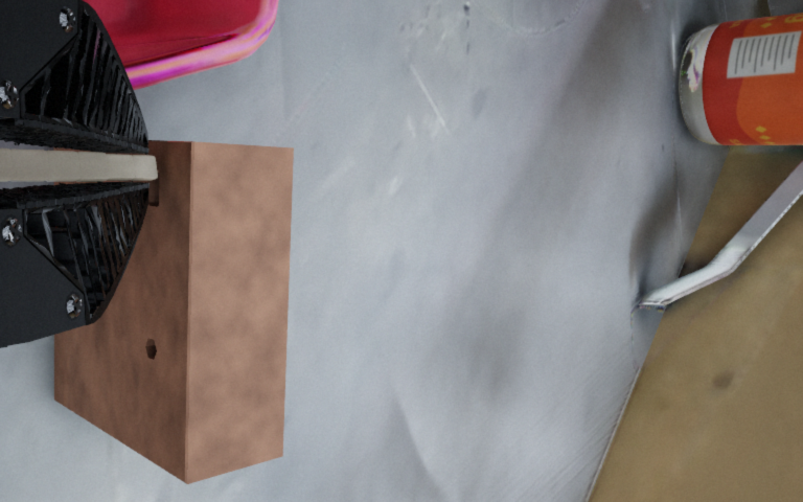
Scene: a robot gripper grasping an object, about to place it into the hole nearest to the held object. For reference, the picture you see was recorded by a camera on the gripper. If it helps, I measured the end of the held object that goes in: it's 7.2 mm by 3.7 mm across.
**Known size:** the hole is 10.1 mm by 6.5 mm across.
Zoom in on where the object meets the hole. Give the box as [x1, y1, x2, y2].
[20, 70, 200, 250]
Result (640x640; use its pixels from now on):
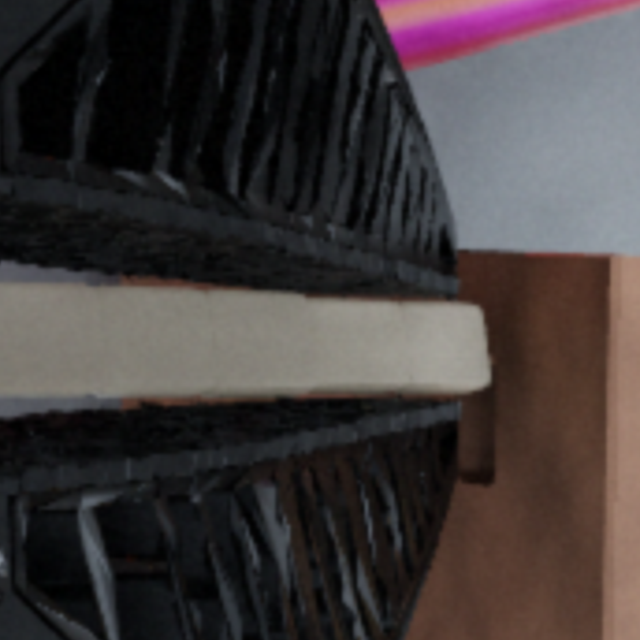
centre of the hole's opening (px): (475, 418)
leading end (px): (477, 349)
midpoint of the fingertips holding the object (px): (400, 348)
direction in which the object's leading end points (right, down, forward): [0.65, -0.06, 0.76]
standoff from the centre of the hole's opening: 1.3 mm
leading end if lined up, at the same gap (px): (460, 418)
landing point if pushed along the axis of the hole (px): (492, 350)
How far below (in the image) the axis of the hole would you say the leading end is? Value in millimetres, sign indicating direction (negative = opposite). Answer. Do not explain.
-5.3
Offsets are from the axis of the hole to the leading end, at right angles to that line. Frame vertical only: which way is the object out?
Toward the top
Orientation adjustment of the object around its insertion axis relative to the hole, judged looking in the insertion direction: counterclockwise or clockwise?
clockwise
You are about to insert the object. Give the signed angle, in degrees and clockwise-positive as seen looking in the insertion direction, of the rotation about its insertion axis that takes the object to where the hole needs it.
+14°
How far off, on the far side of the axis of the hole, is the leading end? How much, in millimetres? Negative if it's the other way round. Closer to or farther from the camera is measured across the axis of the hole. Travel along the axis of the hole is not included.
-2.8
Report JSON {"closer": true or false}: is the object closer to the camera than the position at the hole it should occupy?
{"closer": true}
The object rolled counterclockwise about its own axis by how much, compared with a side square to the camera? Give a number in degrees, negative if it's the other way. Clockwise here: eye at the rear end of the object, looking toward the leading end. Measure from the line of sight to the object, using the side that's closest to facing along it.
12
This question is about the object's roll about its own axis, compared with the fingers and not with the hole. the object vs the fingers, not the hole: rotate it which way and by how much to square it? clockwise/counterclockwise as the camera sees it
clockwise, 12°
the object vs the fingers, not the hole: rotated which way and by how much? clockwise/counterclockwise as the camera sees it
counterclockwise, 12°
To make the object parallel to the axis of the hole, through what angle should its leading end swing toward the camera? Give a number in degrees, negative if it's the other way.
4
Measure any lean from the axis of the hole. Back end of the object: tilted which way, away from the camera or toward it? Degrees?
Toward the camera, 4°
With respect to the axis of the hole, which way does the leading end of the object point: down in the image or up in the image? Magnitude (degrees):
up, 1°
